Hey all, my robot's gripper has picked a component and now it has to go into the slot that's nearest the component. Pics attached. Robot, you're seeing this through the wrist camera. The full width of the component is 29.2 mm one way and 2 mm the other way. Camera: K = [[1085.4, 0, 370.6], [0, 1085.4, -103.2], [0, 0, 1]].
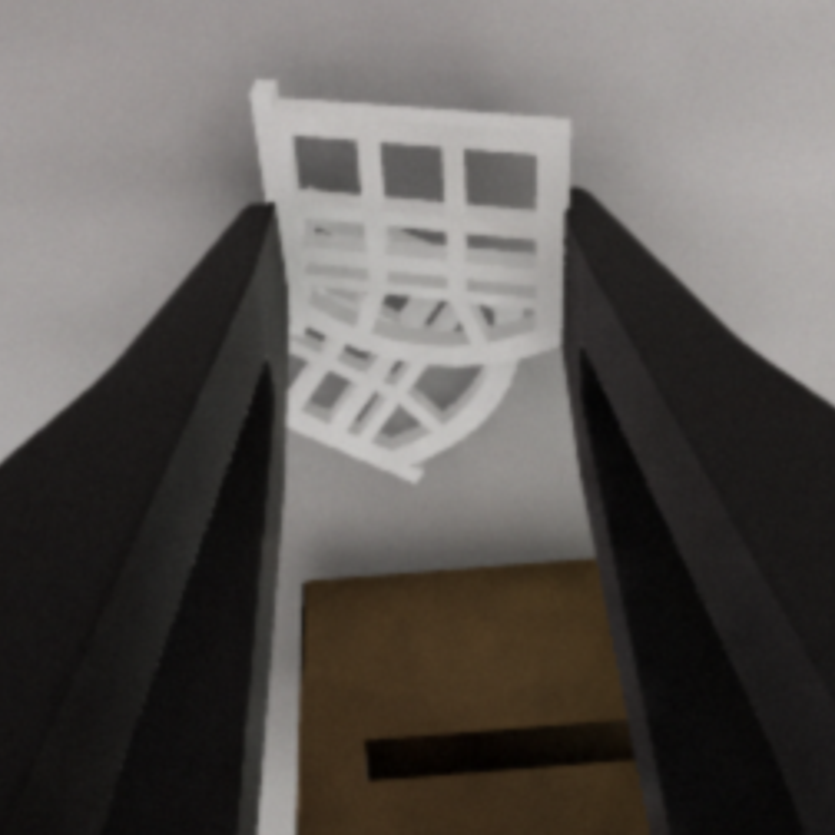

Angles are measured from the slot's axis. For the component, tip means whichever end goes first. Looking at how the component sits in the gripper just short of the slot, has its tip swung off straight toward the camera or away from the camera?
Its tip has swung 8° away from the camera.
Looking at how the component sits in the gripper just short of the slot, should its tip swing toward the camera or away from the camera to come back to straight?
Its tip should swing 8° toward the camera.
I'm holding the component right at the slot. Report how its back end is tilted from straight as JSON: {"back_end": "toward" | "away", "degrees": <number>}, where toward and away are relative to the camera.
{"back_end": "toward", "degrees": 8}
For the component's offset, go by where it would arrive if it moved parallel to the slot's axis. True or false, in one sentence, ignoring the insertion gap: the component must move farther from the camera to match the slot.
False, it must not move farther from the camera.
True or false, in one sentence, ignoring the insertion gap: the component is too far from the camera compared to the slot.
True, it is too far from the camera.
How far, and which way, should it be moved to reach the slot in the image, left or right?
7.3 mm right
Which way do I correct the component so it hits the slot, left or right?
right
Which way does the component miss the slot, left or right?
left
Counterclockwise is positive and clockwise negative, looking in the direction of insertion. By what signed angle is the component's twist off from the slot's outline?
-13°
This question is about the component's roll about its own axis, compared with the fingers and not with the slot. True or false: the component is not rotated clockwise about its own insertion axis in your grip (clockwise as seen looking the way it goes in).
False
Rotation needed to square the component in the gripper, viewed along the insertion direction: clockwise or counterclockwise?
Counterclockwise
